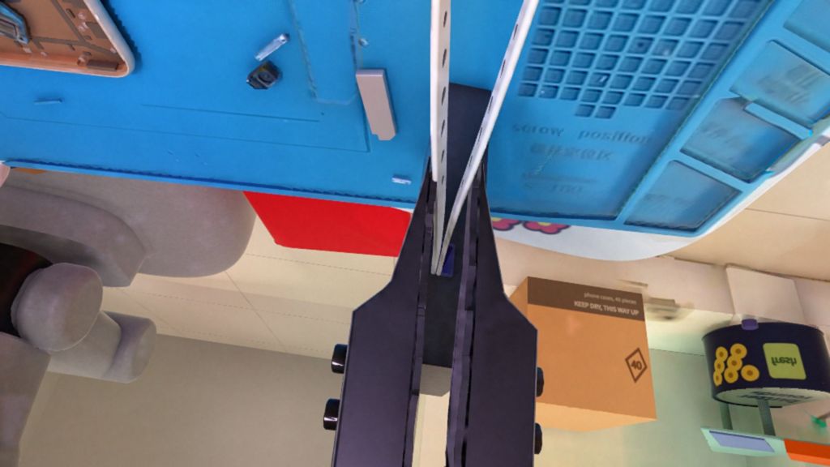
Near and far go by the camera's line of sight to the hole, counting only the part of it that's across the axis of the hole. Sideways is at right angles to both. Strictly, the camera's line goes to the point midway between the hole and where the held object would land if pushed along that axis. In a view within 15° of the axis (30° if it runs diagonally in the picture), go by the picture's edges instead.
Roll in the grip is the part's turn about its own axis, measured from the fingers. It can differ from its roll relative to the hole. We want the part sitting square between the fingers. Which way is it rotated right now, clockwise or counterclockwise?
Right now it's rotated clockwise, by 8°.
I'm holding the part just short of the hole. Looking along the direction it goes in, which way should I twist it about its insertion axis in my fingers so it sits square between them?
Counterclockwise
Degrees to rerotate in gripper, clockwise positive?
-8°
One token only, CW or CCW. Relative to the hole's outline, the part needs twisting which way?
CCW
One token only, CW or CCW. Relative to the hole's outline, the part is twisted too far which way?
CW
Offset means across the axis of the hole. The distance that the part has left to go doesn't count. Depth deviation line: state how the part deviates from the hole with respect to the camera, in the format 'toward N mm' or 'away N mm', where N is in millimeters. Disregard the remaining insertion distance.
toward 4 mm
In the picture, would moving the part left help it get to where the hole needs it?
No
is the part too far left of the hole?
yes
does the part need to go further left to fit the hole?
no
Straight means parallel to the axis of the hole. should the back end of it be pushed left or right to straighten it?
right
